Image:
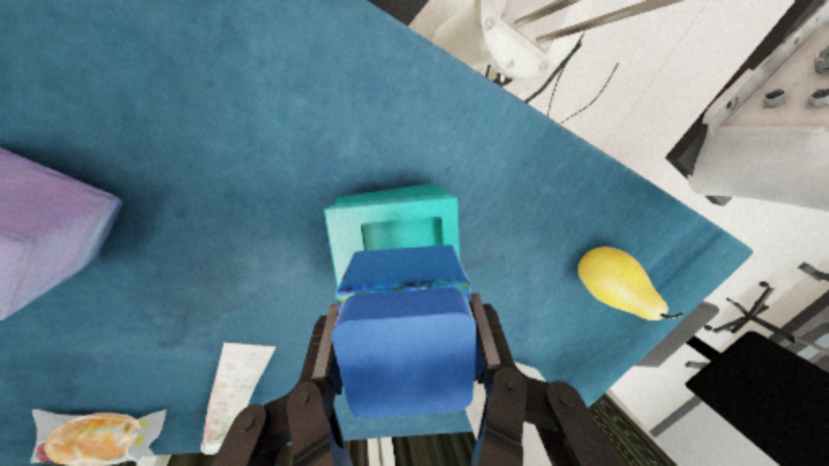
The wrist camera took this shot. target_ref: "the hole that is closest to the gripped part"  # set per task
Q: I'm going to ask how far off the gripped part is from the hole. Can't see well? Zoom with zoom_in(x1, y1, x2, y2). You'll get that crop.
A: zoom_in(250, 140, 530, 420)
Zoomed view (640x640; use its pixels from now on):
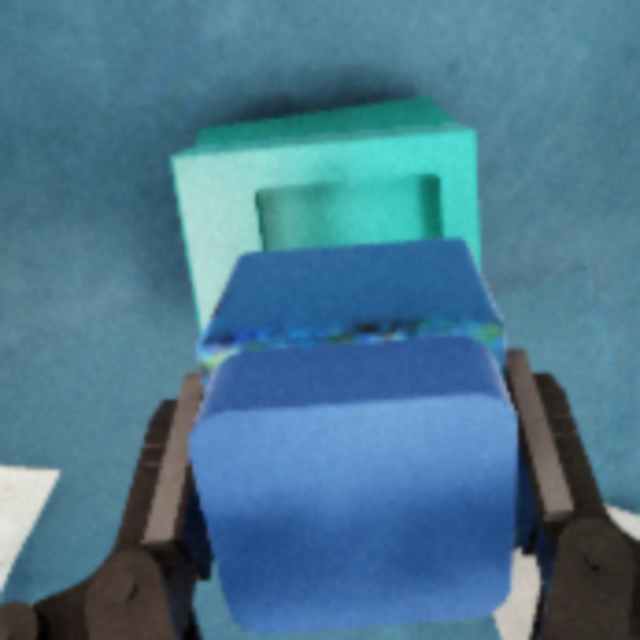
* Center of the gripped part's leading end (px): [360, 343]
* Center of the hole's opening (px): [355, 268]
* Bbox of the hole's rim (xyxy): [253, 171, 449, 359]
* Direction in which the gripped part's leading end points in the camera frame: [-0.04, -0.37, 0.93]

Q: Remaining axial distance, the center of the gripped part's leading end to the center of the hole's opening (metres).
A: Unclear at this size: about 0.030 to 0.051 m. A closer look would help.
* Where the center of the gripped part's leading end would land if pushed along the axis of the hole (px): [358, 292]
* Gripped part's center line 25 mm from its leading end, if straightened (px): [361, 388]

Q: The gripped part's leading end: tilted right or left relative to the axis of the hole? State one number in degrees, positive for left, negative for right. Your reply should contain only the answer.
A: -1

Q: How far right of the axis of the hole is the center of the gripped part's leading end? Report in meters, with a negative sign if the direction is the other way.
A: 0.001

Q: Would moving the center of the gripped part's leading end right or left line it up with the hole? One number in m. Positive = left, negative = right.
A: 0.001

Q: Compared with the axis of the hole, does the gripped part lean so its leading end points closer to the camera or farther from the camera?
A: Closer

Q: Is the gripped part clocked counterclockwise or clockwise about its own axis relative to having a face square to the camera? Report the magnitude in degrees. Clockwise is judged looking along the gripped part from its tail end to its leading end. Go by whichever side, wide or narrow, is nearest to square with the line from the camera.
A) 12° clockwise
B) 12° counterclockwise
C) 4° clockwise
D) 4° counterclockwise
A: D

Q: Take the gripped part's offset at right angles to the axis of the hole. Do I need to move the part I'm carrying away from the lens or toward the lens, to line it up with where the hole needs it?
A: I need to move it toward the lens.
